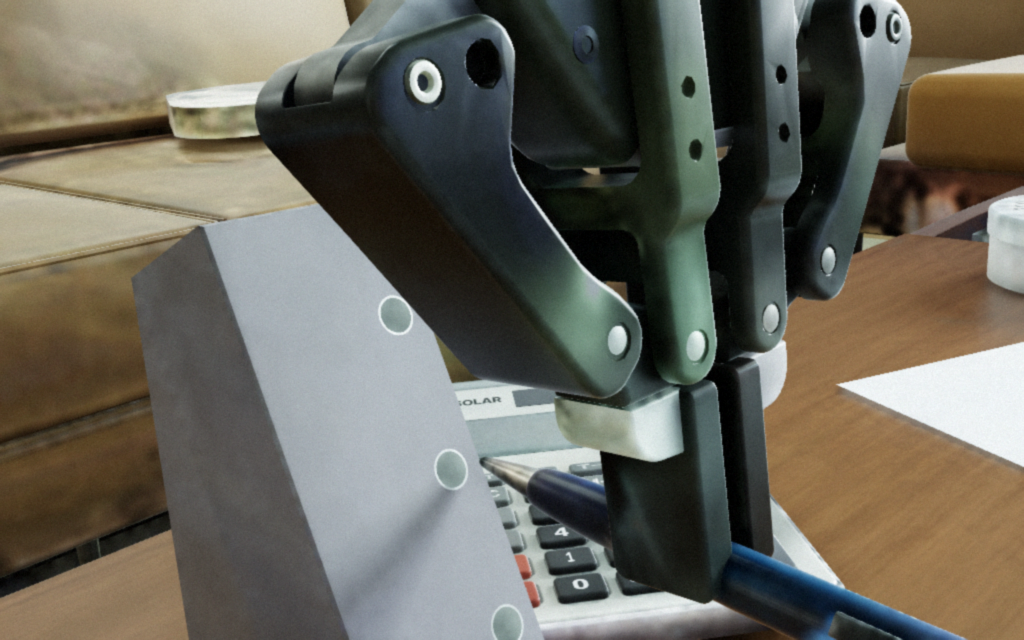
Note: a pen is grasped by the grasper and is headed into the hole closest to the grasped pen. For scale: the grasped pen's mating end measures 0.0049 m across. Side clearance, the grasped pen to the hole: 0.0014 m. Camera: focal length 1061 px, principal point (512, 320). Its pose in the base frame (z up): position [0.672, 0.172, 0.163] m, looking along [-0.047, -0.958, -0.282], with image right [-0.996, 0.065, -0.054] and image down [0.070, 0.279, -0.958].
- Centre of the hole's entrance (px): (451, 469)
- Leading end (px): (481, 460)
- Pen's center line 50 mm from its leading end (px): (668, 543)
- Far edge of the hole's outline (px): (465, 465)
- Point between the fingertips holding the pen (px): (691, 565)
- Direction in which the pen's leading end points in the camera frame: [-0.69, -0.21, 0.69]
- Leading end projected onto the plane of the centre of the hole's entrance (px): (473, 462)
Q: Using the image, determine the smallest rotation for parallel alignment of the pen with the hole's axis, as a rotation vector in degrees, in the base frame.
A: [21, 18, 3]
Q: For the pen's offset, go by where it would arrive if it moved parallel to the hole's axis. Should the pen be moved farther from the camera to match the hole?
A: No
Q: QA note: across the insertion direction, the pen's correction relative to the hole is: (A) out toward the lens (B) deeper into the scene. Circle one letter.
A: A
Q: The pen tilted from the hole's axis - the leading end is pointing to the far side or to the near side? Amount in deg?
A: Near side, 1°
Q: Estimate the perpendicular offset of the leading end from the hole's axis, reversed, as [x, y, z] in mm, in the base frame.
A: [4.8, 4.1, 0.6]
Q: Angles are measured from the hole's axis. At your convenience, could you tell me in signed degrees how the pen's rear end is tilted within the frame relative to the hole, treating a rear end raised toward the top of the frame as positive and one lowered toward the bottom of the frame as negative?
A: -28°
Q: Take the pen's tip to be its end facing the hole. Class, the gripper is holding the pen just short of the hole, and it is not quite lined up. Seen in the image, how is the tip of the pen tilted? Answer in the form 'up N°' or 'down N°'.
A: up 28°
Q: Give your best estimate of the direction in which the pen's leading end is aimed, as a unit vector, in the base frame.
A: [0.64, -0.76, 0.04]
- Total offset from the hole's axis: 6.4 mm
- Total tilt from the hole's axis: 28°
